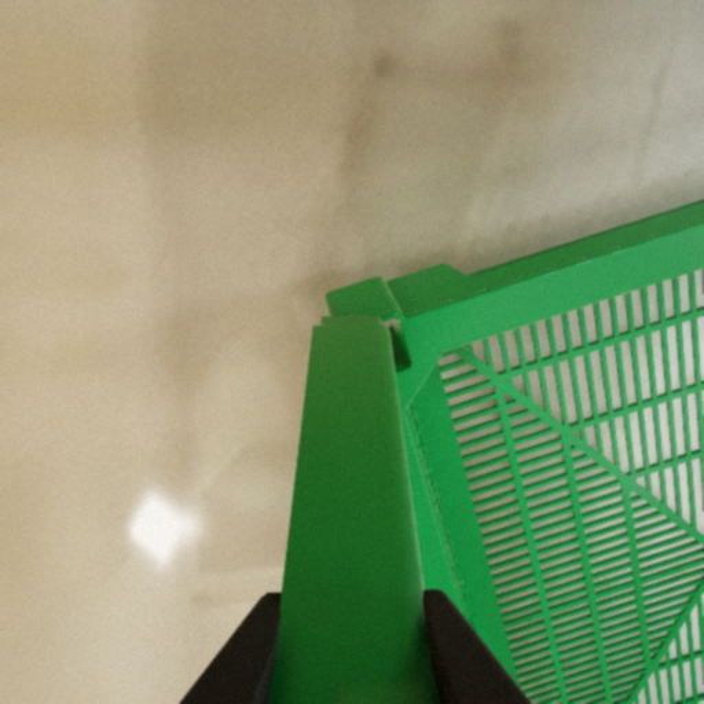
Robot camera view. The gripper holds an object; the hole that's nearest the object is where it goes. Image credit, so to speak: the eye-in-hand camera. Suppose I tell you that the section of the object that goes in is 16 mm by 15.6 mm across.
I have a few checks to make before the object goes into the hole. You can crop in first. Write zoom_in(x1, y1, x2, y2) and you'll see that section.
zoom_in(200, 220, 460, 480)
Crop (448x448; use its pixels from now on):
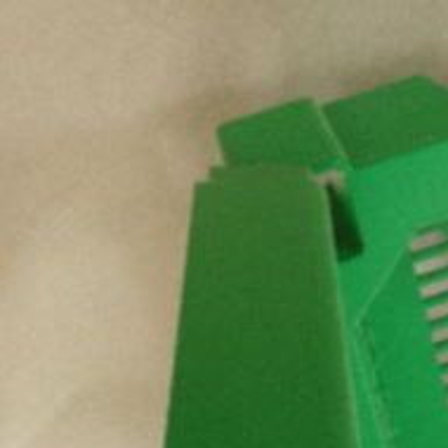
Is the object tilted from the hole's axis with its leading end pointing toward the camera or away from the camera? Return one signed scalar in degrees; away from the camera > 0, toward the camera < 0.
8
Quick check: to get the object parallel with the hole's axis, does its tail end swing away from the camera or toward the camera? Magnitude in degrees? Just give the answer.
8 degrees away
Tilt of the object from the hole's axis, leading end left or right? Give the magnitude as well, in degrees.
7 degrees right
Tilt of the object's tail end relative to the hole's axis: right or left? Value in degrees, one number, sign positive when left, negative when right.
7
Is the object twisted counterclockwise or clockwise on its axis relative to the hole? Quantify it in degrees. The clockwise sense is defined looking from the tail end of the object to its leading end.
15 degrees clockwise
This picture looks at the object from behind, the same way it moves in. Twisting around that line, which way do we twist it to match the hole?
Counterclockwise.
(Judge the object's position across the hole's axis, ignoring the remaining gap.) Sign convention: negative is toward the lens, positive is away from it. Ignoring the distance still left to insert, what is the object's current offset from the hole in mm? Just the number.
-6.4
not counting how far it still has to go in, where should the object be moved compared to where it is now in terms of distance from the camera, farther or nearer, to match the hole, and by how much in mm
farther, 6.4 mm
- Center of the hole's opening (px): x=305, y=227
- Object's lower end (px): x=261, y=213
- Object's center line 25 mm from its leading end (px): x=262, y=282
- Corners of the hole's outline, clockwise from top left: x=242, y=199, x=342, y=166, x=366, y=254, x=269, y=285
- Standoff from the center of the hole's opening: 2.5 mm
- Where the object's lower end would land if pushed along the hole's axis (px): x=259, y=205
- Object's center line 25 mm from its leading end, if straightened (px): x=290, y=295
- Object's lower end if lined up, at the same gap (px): x=308, y=234
